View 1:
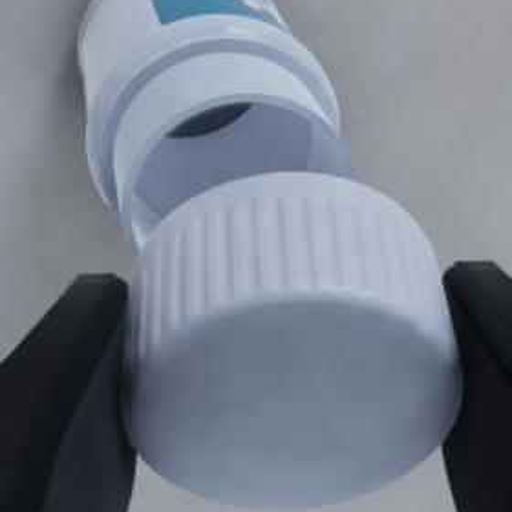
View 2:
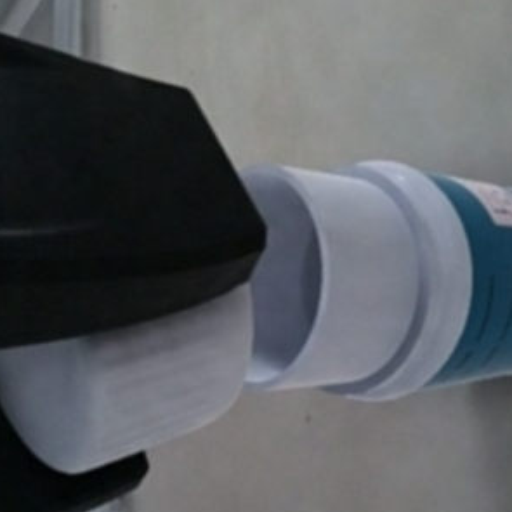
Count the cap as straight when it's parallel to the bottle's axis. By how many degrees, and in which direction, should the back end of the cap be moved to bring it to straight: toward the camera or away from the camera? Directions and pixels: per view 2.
3°, away from the camera

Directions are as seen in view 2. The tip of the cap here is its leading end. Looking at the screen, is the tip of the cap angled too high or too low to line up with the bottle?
Too high

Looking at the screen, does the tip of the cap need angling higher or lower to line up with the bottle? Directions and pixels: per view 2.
Lower

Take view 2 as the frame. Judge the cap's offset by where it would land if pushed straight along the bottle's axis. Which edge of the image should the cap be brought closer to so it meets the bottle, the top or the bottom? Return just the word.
top

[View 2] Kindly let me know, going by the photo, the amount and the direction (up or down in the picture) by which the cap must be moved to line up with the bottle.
Up, 1 mm

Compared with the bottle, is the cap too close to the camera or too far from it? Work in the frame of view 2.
Too close

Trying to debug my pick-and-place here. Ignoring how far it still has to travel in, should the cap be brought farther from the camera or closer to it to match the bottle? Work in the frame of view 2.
Farther
